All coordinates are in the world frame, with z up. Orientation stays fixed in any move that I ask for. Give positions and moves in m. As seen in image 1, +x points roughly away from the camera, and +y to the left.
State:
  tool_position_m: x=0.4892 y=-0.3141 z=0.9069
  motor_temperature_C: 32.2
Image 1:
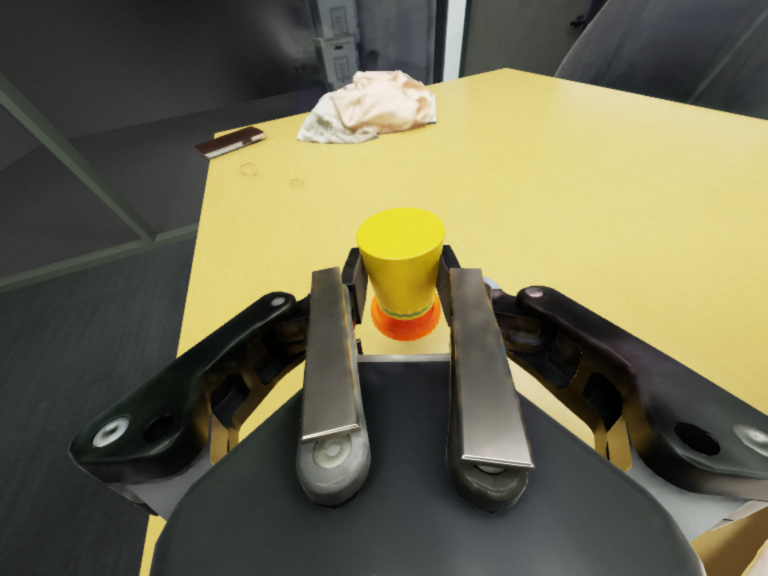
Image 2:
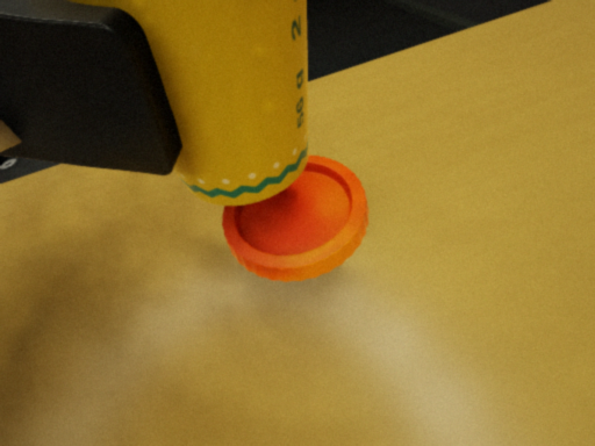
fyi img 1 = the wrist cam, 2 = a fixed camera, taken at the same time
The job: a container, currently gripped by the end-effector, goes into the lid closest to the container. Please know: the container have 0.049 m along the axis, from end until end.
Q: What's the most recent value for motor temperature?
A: 32.2 C
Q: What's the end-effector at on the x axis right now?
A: 0.4892
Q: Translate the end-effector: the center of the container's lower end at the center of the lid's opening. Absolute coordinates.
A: x=0.4980 y=-0.3140 z=0.8880
